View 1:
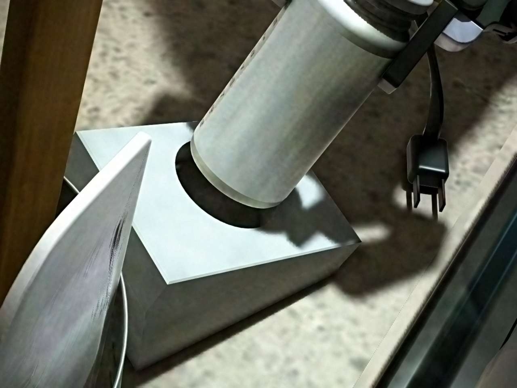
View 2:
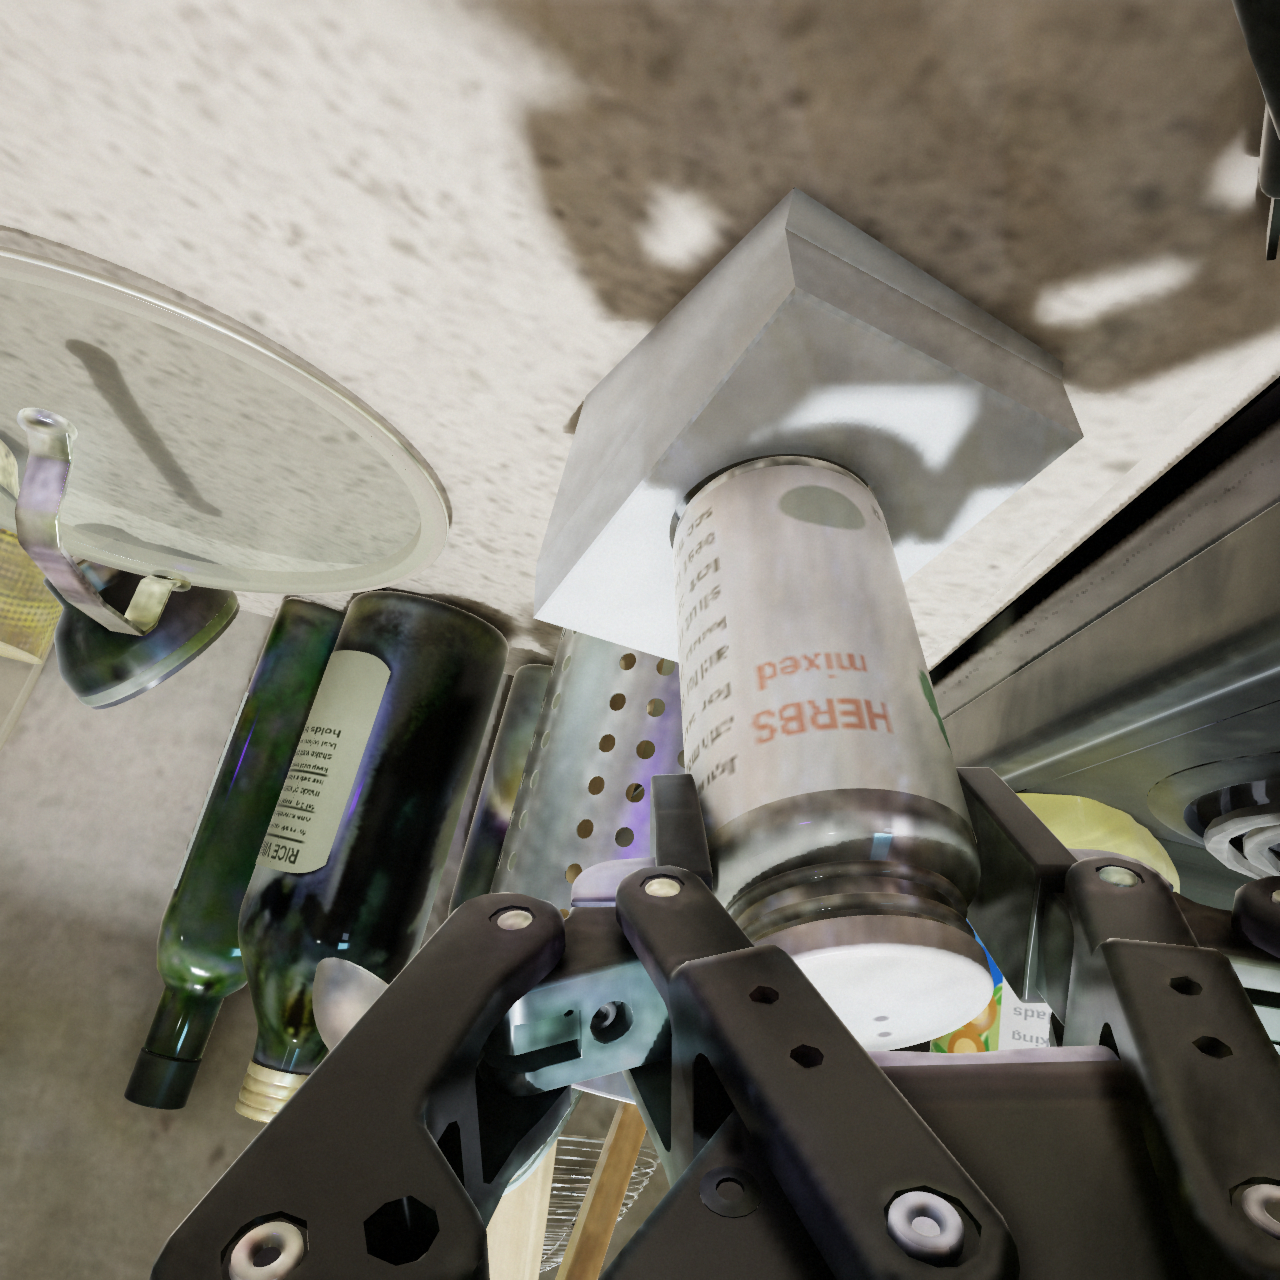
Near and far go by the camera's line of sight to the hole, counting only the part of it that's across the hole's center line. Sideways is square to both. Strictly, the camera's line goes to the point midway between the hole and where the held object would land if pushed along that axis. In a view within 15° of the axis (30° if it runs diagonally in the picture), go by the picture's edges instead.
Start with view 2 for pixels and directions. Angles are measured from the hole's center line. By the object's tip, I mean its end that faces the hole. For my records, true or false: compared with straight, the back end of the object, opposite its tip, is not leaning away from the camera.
True
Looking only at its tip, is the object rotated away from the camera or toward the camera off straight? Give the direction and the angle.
Away from the camera, 7.0°
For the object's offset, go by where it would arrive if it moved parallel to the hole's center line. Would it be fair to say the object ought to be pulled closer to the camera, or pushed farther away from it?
pushed
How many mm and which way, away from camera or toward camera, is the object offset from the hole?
3.8 mm toward the camera.
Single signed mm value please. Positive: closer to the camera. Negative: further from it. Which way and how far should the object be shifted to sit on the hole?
-3.8
